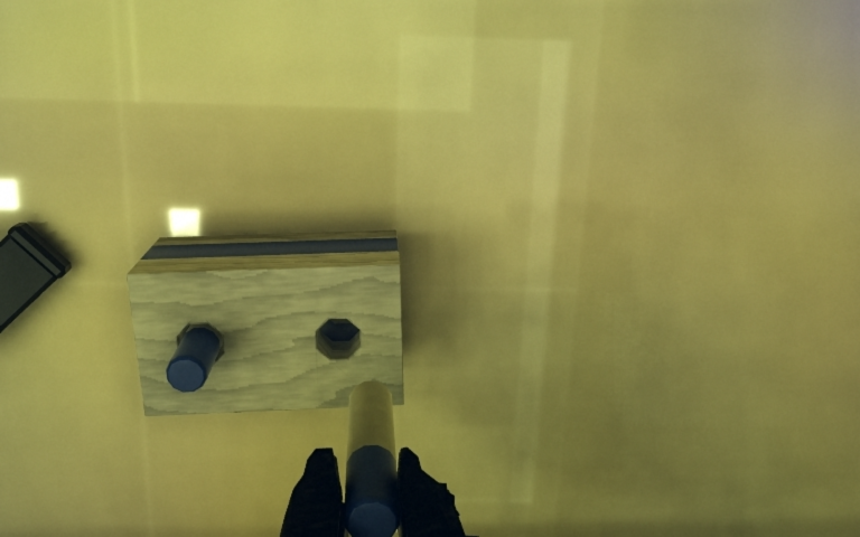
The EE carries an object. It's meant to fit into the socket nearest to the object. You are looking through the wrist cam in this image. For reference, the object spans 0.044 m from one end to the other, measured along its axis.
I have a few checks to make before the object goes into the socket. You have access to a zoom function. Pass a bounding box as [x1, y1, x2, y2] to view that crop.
[240, 290, 480, 530]
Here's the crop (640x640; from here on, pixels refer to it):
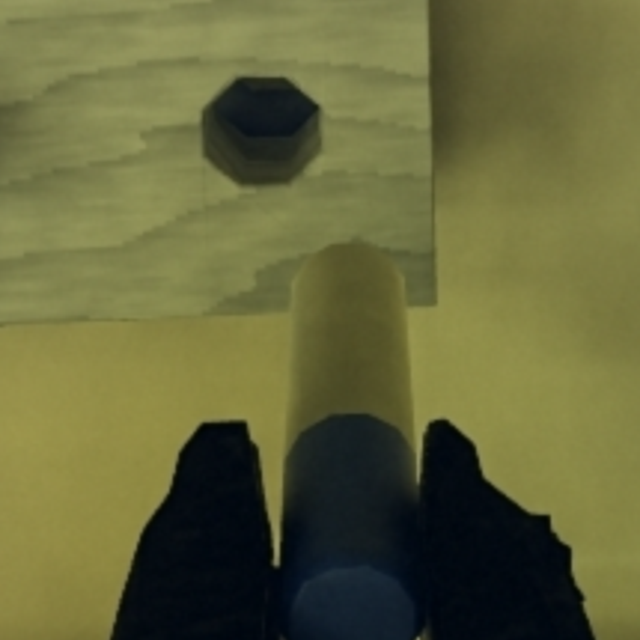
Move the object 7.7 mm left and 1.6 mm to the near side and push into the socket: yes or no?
Yes. It's already straight, so go ahead.
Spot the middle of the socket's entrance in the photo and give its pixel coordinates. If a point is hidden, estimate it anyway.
(263,132)
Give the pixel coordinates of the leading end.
(348,293)
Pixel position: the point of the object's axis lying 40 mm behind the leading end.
(352,584)
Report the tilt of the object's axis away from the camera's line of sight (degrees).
25.7°
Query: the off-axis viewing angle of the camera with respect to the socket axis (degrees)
22.5°
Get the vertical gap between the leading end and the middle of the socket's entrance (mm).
27.8 mm
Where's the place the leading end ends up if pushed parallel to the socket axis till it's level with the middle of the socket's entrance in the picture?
(348,152)
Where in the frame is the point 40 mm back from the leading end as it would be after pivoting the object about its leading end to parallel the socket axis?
(347,592)
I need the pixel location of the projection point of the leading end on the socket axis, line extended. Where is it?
(249,270)
